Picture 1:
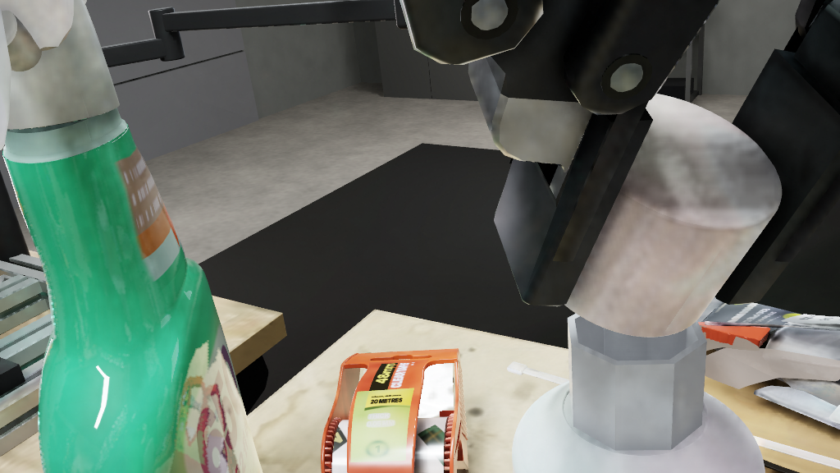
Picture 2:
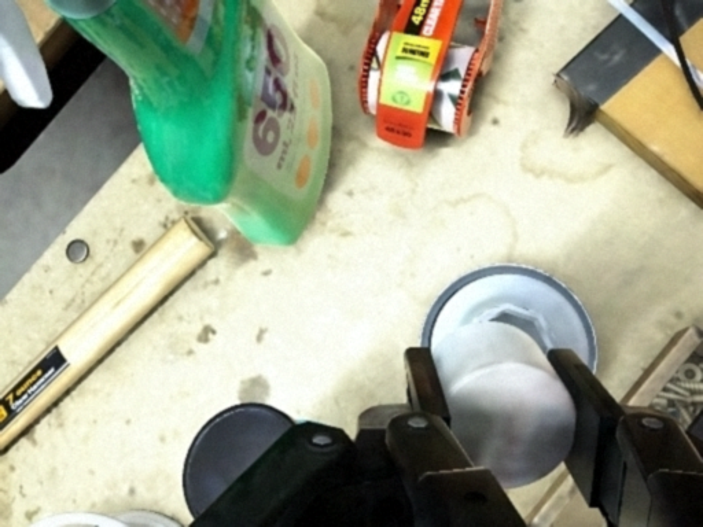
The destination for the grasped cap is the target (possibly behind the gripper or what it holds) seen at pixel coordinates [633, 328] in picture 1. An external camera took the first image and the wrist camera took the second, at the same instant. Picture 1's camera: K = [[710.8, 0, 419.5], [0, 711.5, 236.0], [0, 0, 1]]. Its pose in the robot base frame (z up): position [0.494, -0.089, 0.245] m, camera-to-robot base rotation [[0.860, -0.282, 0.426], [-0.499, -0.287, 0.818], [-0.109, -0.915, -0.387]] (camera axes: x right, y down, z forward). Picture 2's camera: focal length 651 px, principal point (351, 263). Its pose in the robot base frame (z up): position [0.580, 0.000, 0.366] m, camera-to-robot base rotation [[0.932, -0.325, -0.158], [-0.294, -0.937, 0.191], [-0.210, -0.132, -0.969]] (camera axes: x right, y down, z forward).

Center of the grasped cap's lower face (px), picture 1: (617, 263)
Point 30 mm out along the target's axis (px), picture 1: (634, 185)
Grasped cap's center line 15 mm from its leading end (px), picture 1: (651, 201)
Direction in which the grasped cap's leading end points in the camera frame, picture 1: [-0.18, 0.70, 0.69]
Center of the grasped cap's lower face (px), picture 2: (484, 377)
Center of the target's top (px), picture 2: (510, 349)
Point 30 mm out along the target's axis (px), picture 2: (513, 349)
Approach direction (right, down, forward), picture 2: [0.21, 0.13, 0.97]
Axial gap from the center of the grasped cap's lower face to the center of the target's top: 19.0 mm
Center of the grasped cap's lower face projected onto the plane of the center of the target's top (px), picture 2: (485, 375)
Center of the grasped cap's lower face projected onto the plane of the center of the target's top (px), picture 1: (617, 355)
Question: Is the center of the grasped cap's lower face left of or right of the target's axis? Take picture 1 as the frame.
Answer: Left
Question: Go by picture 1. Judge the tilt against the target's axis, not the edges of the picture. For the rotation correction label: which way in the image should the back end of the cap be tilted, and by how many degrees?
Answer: Left, 21°
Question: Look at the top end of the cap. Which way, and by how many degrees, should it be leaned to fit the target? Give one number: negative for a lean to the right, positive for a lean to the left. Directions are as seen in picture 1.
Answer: +21°
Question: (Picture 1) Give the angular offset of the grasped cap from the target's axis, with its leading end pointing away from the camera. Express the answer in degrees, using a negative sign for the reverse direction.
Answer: 18
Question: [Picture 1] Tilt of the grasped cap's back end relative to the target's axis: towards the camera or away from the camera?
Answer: Towards
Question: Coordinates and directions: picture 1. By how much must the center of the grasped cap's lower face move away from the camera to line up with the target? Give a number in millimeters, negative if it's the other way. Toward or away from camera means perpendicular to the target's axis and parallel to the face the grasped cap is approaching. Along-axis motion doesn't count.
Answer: 9.9
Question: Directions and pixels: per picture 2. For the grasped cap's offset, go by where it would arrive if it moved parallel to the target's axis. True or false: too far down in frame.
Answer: True
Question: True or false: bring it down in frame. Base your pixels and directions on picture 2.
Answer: False
